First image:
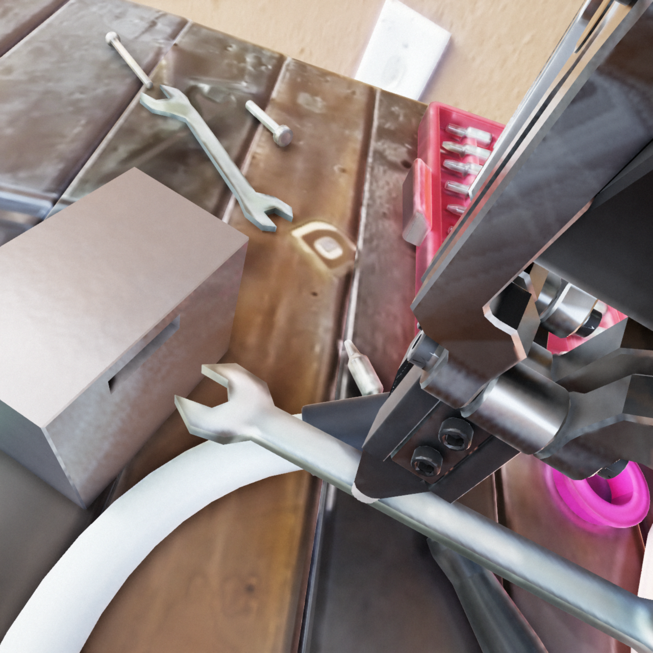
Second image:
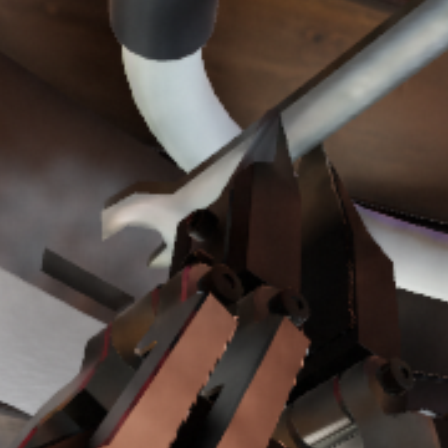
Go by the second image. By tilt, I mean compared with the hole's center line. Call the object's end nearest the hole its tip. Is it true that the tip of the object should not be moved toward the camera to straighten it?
No
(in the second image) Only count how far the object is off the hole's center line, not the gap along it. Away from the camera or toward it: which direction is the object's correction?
Toward the camera.
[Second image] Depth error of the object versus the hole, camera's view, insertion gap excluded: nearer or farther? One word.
farther
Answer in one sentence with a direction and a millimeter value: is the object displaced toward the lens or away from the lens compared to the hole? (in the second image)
It is displaced 1.9 mm away from the lens.
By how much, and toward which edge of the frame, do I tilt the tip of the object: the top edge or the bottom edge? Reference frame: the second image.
2° toward the bottom edge
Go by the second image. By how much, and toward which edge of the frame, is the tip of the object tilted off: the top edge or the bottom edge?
2° toward the top edge
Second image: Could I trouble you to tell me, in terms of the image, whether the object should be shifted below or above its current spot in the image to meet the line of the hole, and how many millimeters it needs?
Below, 1.9 mm
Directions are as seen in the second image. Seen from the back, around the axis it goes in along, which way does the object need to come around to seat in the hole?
Counterclockwise
